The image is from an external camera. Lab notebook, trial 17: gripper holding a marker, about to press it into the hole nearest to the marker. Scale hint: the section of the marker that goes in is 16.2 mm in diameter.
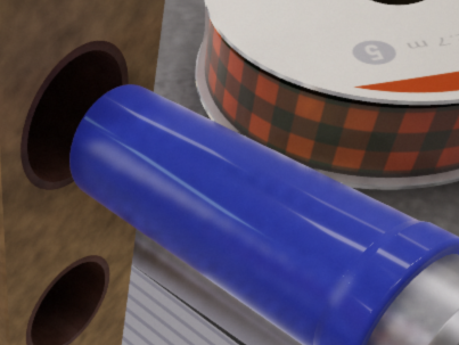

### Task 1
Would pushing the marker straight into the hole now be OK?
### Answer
Not yet. Swing the marker's back end 9° away from the camera, pivoting on its leading end. Then guide it straight in.
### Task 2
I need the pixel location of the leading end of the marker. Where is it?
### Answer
[111, 140]
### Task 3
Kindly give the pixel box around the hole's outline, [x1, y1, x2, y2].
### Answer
[27, 50, 122, 182]
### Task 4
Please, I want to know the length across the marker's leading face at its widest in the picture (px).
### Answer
120 px
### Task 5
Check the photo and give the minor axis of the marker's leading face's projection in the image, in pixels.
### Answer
74 px
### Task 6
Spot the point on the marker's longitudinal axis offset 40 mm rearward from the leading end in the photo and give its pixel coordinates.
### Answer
[352, 282]
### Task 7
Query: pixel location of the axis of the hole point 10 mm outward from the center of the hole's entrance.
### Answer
[128, 148]
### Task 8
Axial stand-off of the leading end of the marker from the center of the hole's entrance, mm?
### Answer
7.2 mm
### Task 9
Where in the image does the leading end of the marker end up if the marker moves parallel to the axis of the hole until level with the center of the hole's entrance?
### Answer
[75, 119]
